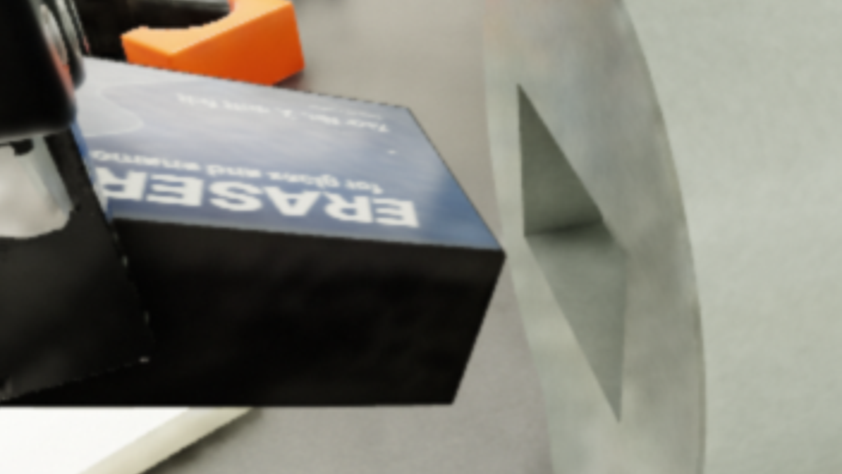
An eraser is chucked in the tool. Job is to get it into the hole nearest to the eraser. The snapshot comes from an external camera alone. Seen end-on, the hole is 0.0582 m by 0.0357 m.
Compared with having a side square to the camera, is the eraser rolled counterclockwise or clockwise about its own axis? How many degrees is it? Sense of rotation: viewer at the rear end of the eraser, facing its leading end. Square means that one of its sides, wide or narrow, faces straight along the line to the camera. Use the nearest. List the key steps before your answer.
Across its leading end, its midline runs from (409, 316) to (454, 170)
Square to the camera, that would run from (424, 331) to (437, 160)
So it's rolled about 30° clockwise
So: 30° clockwise
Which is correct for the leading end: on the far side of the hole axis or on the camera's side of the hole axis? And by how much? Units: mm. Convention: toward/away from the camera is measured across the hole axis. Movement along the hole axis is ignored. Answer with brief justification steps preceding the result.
Leading end at (430, 246), hole at (565, 243)
Gap along the axis ≈ 22.6 mm
Pushed straight in, it lands at (554, 223)
Its miss has a component of 7.4 px away from the camera
Scale that way ≈ 1.36 px/mm
Offset = 7.4 / 1.36 = 5.4 mm
So: 5.4 mm to the far side
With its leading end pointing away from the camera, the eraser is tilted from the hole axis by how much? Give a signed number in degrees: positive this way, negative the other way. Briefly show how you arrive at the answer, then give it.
If it were straight, the eraser would be seen about 84° from end-on
It's seen about 67° from end-on
Its rear end leans 84 - 67 = 17° towards the camera, so its leading end points away from the camera
So: +17
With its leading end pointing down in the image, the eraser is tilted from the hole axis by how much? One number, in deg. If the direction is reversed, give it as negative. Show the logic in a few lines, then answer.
Leading end at (430, 246)
30 mm back along its center line: (253, 230)
If it were straight, that would be at (252, 280)
The difference has a component of 46.8 px up in the image
At about 6.23 px/mm, that's 46.8 / 6.23 = 7.5 mm
Its rear end leans asin(7.5 / 30) = 14° that way, so its leading end points down in the image
So: +14
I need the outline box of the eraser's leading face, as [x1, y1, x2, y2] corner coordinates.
[372, 104, 510, 408]
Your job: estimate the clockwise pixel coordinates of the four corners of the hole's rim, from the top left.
(516, 78), (627, 254), (621, 427), (523, 236)
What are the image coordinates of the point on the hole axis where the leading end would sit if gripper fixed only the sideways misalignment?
(439, 268)
